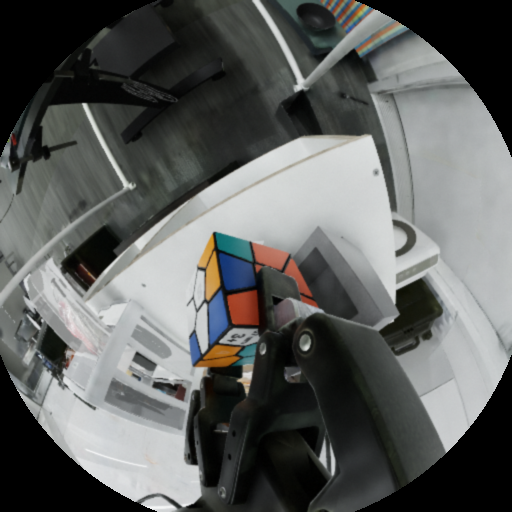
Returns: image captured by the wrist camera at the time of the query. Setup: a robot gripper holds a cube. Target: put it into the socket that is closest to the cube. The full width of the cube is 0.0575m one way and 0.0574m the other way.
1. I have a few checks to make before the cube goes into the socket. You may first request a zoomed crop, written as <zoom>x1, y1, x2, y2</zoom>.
<zoom>160, 210, 410, 460</zoom>
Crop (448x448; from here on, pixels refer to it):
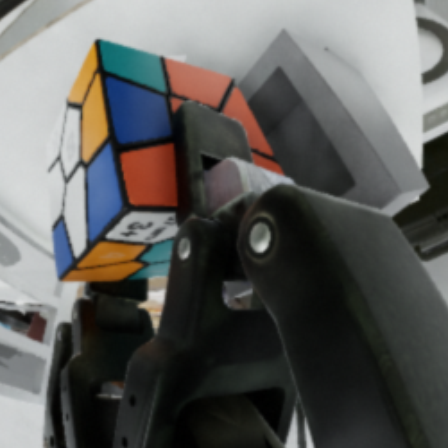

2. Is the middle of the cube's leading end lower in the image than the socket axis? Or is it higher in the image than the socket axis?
Lower

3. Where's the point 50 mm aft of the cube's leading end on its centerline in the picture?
(93, 169)

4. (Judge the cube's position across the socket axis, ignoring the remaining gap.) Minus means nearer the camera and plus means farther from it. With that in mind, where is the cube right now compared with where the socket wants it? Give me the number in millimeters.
+3.3 mm

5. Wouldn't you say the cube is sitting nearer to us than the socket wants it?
No

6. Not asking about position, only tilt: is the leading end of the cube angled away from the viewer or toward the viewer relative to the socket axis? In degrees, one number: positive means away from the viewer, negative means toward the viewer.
0

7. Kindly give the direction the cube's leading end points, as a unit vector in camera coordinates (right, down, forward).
[0.83, 0.21, 0.52]

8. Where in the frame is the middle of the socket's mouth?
(265, 165)

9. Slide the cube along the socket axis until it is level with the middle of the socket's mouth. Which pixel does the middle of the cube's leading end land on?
(258, 179)

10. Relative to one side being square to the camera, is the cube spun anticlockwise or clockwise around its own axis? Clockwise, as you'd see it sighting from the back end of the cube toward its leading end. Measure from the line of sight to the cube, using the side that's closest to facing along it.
Anticlockwise

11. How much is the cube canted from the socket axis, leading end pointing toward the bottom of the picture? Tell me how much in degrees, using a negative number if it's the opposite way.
0

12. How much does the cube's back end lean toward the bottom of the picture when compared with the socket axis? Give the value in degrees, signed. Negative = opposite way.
0

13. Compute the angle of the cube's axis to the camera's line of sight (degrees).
49°

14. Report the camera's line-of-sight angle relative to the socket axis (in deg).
41°

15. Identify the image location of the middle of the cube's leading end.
(216, 178)
